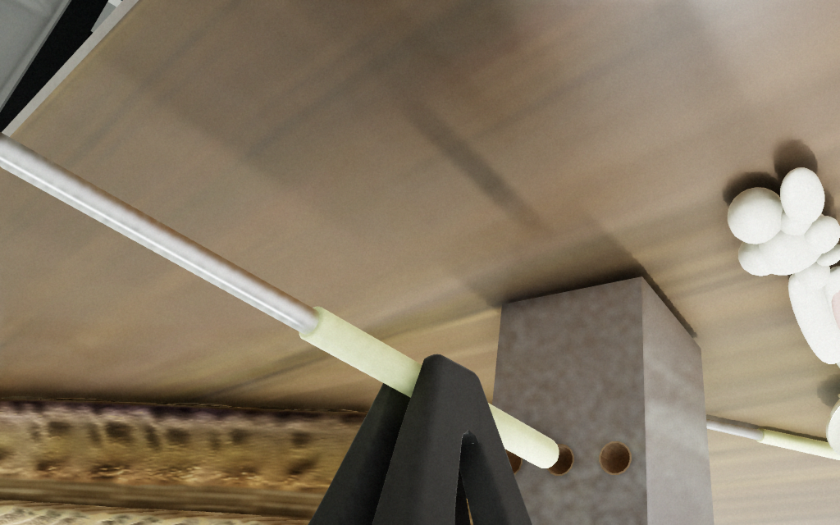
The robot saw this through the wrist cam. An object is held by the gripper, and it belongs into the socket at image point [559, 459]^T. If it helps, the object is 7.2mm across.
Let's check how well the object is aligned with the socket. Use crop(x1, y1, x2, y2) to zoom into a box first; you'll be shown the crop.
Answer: crop(490, 305, 710, 525)
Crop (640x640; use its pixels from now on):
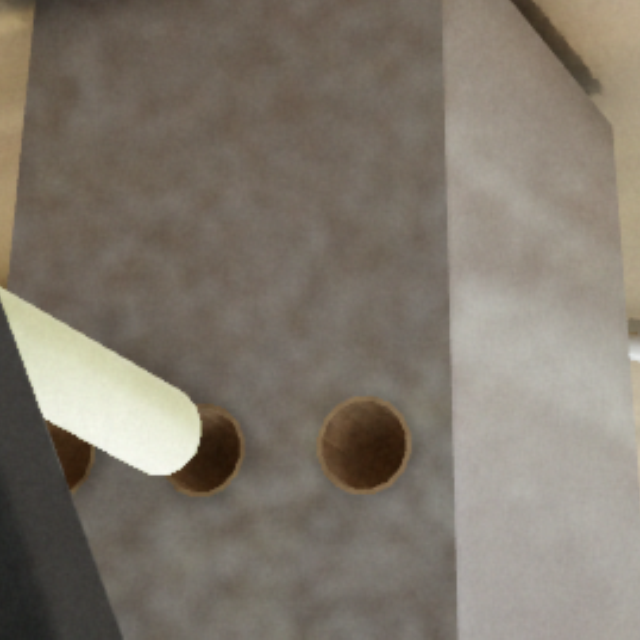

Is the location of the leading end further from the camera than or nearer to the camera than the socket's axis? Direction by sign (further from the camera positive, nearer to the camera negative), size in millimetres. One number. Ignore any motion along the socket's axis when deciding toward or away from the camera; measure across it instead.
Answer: -10

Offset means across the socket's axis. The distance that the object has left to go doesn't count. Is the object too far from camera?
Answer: No
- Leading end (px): (174, 438)

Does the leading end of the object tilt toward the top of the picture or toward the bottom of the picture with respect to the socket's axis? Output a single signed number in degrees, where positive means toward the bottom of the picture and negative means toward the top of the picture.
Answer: -2

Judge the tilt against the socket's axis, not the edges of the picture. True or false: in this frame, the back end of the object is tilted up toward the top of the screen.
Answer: False
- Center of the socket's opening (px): (201, 450)
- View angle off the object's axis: 34 deg
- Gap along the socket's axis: 21 mm
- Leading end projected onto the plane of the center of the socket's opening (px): (283, 506)
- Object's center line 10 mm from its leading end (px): (111, 403)

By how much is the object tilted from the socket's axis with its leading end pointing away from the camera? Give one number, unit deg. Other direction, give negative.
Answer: -1
